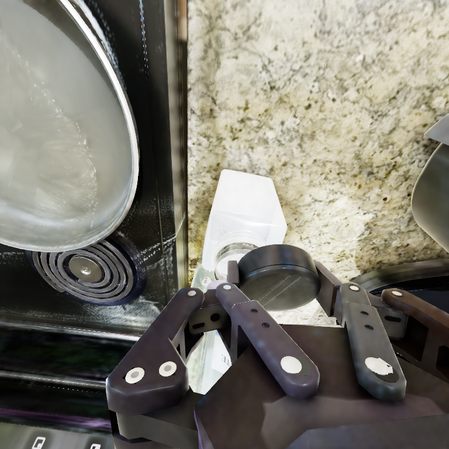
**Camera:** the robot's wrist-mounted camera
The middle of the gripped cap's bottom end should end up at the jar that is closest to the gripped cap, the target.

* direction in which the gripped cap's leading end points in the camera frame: [0.02, -0.69, 0.73]
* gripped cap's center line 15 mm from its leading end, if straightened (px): (276, 284)
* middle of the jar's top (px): (241, 274)
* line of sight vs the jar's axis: 44°
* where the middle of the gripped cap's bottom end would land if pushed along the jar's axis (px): (271, 254)
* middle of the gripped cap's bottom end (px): (274, 268)
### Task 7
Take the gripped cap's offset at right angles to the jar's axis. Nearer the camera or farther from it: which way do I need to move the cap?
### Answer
Farther from it.
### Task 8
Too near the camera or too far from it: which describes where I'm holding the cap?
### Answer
Too near the camera.
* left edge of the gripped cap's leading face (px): (236, 271)
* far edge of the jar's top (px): (243, 294)
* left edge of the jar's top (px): (212, 276)
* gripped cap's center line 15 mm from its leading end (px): (277, 287)
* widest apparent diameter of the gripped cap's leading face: 78 px
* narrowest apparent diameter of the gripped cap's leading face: 45 px
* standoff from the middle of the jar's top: 16.6 mm
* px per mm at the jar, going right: 1.2
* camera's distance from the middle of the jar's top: 19.3 cm
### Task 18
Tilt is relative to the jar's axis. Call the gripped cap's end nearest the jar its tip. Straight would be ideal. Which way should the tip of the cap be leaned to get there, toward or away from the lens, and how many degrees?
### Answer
Away from the lens, 12°
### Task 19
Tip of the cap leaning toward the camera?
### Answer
Yes
